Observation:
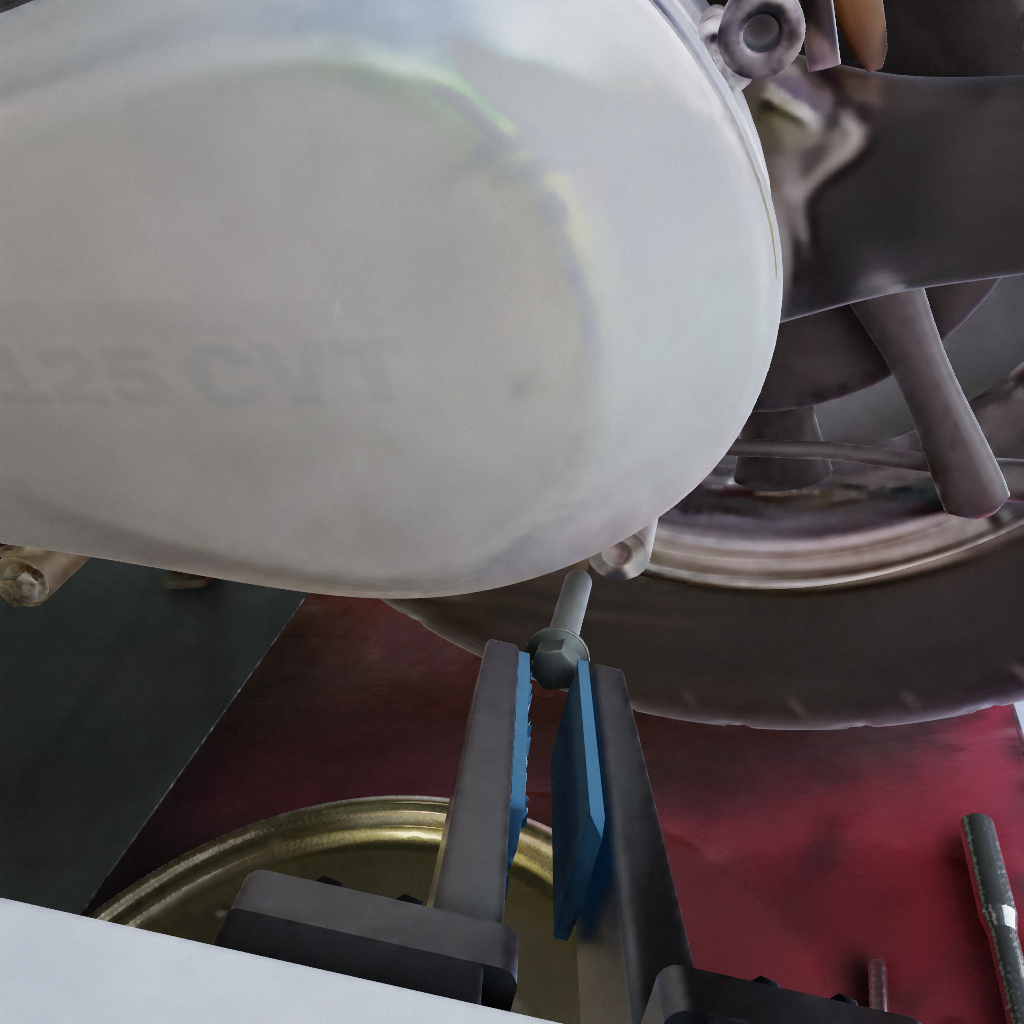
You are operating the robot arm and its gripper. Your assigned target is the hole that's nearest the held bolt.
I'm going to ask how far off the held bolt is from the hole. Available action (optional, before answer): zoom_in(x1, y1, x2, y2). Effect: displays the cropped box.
zoom_in(490, 460, 710, 680)
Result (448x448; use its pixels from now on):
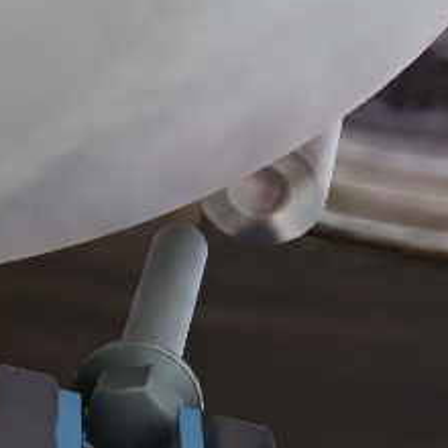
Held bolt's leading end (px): (180, 245)
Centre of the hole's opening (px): (259, 192)
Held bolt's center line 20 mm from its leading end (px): (156, 329)
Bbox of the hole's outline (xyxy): [231, 168, 287, 215]
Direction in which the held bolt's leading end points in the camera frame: [0.18, -0.35, 0.92]
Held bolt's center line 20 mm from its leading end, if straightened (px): (150, 356)
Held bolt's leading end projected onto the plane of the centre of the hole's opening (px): (202, 163)

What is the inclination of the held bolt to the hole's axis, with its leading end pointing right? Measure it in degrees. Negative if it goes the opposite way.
0

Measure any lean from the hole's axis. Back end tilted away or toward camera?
toward

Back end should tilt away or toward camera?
away

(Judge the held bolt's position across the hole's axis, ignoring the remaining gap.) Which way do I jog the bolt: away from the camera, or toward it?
away

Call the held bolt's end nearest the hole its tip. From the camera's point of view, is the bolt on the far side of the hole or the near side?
The near side

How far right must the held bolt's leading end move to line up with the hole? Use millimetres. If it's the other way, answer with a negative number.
7

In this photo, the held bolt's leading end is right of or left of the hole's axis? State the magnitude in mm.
7 mm left
